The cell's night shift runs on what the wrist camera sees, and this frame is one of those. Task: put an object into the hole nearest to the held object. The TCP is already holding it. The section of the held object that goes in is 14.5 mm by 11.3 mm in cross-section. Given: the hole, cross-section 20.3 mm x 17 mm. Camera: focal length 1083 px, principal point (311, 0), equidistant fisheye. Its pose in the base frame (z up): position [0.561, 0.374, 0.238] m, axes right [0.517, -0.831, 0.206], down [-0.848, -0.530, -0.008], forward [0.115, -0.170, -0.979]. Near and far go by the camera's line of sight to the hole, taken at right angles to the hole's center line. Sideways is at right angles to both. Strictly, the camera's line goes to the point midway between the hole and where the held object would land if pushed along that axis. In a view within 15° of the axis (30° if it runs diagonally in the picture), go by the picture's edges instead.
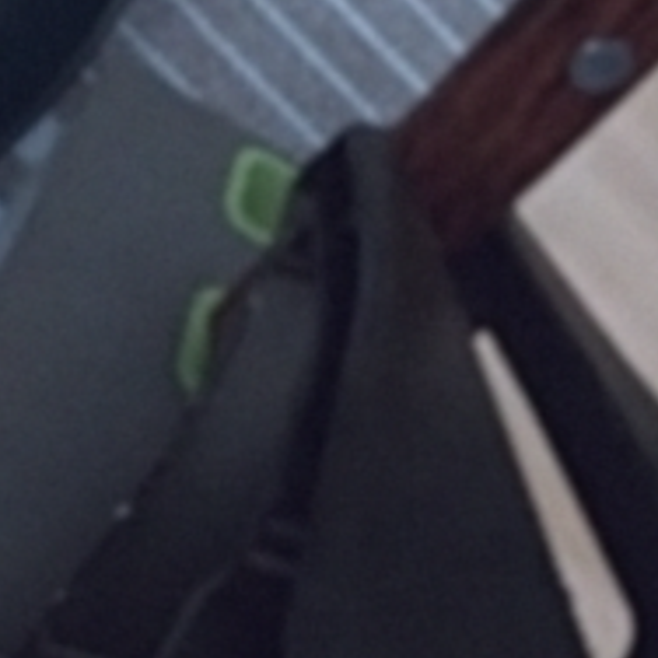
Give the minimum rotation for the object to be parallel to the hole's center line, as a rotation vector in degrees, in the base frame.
[0, 5, 0]

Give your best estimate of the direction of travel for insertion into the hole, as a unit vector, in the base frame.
[-0.83, 0.00, -0.55]

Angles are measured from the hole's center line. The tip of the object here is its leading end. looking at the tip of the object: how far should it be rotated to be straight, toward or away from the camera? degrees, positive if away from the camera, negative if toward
-4.2°

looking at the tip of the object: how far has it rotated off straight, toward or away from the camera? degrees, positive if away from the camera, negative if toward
+4.2°

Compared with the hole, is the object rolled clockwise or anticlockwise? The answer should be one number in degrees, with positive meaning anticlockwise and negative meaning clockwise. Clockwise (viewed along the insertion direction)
13.0

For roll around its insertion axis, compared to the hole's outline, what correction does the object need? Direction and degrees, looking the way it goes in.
Clockwise 13.0°

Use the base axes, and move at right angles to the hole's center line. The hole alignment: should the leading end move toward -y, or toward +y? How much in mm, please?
-y, 5.3 mm

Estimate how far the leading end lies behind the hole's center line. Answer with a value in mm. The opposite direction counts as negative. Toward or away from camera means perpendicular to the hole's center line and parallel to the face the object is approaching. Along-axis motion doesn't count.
-7.1

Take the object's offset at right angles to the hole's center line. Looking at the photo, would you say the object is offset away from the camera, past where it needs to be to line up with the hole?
No
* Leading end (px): (250, 356)
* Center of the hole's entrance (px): (265, 370)
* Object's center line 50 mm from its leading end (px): (505, 116)
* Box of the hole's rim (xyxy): [187, 293, 334, 450]
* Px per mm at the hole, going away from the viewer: 5.0
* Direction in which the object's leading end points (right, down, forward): [-0.54, 0.67, 0.52]
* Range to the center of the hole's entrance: 14.8 cm

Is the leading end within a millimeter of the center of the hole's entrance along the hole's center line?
No
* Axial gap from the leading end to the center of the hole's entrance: 6.5 mm
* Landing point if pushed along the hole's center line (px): (224, 382)
